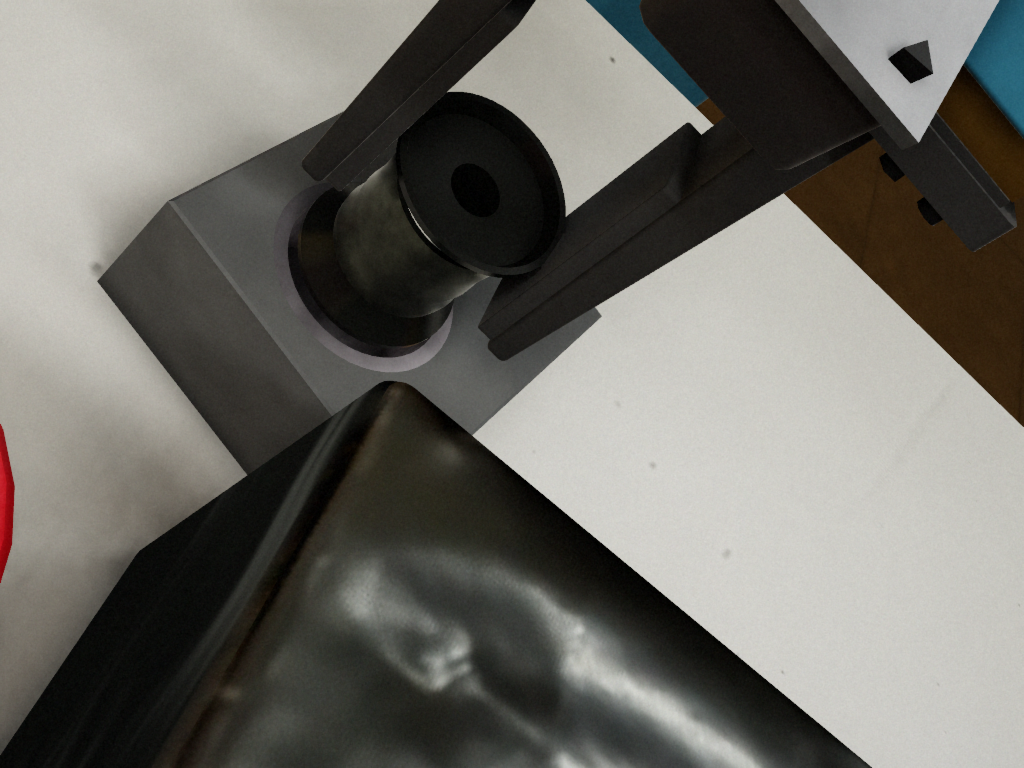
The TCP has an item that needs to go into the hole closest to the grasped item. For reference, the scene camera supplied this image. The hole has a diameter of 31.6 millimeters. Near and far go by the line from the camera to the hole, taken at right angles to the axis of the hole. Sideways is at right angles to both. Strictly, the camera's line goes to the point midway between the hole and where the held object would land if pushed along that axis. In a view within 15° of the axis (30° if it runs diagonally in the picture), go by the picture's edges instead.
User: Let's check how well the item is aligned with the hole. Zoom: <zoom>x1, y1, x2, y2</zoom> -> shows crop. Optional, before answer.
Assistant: <zoom>200, 50, 540, 390</zoom>
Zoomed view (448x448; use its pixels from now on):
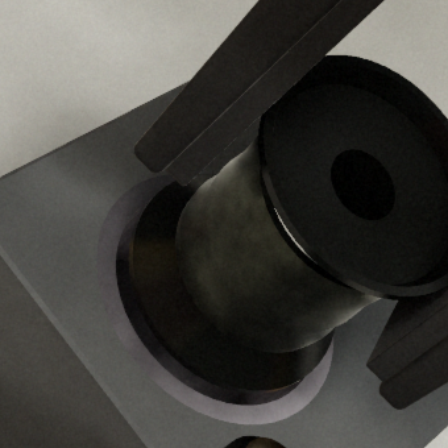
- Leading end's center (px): [234, 283]
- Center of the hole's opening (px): [220, 296]
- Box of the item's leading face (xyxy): [128, 177, 332, 393]
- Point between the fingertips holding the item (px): [303, 234]
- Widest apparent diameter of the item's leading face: 235 px
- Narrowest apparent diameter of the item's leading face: 181 px
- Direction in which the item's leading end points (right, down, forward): [-0.58, 0.31, 0.76]
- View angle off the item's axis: 39°
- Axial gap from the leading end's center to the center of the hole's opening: 2.9 mm
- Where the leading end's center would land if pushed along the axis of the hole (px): [222, 293]
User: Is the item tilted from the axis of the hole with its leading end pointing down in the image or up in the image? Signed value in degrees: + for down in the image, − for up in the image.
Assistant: -1
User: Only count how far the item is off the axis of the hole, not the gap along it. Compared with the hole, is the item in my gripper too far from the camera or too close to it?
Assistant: It's too far from the camera.
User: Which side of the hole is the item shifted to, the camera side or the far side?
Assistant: The far side, 0.7 mm.
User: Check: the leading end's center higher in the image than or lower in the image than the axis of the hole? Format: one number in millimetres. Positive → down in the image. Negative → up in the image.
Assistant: -0.2
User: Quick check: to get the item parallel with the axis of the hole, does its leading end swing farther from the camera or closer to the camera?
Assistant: Closer
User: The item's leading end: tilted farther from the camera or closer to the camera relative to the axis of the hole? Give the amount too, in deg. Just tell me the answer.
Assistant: Farther, 5°
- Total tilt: 6°
